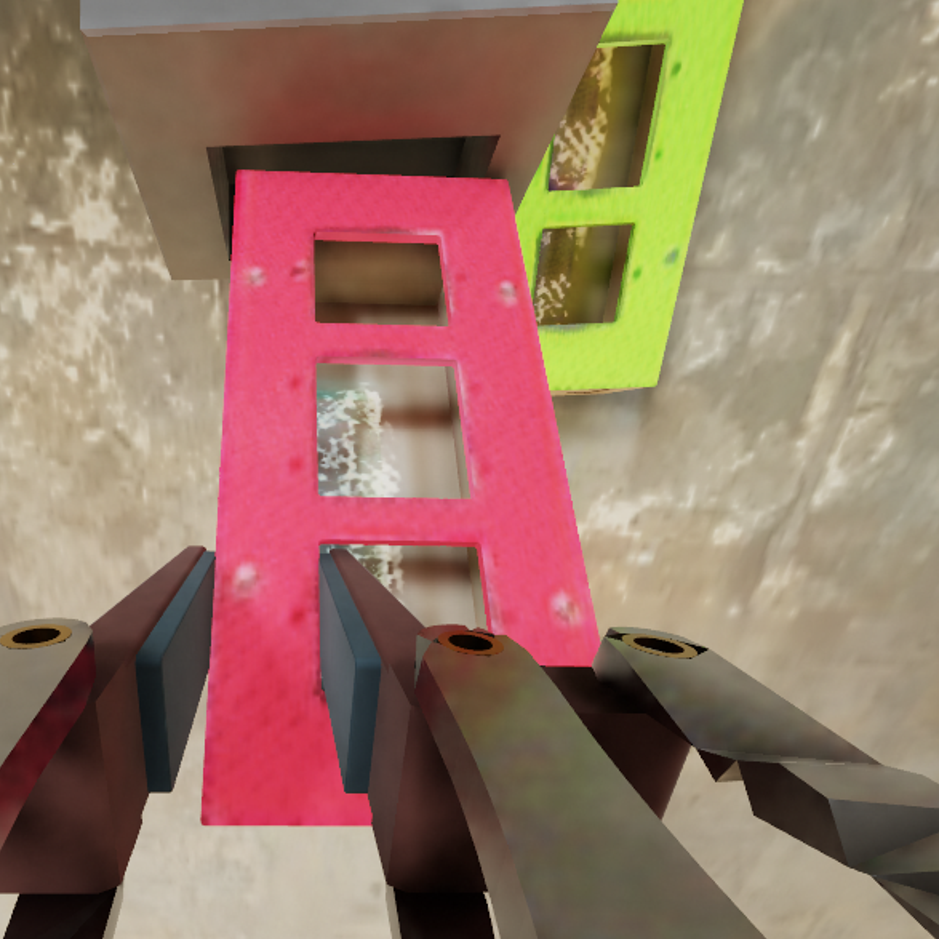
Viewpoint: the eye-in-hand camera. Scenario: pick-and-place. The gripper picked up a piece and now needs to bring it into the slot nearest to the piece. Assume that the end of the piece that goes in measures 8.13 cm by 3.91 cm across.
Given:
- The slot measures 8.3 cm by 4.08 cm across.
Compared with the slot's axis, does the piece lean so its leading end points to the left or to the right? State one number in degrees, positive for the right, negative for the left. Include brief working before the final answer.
Leading end at [361, 244]
50 mm back along its center line: [368, 360]
If it were straight, that would be at [363, 391]
The difference has a component of 4.7 px to the right
At about 3.18 px/mm, that's 4.7 / 3.18 = 1.5 mm
Its back end leans asin(1.5 / 50) = 2° that way, so its leading end points to the left
Answer: -2

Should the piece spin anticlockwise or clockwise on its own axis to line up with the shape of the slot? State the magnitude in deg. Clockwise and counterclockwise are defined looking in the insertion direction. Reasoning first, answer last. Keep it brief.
Across its leading end, its midline runs from [240, 241] to [481, 248]
Matched to the slot, that would run from [241, 248] to [484, 240]
So it's rolled about 3° clockwise
Answer: 3 degrees anticlockwise

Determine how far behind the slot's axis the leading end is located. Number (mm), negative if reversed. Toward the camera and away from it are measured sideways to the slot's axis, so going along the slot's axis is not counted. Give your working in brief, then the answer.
Leading end at [361, 244], slot at [345, 206]
Gap along the axis ≈ 7.5 mm
Pushed straight in, it lands at [361, 223]
Its miss has a component of 18.1 px away from the viewer
Scale that way ≈ 2.68 px/mm
Offset = 18.1 / 2.68 = 6.8 mm
Answer: 6.8

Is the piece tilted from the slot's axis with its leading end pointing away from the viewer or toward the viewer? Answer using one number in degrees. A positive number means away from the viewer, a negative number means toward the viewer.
16
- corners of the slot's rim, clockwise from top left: [205, 146], [500, 134], [455, 253], [228, 261]
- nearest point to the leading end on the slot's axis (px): [346, 229]
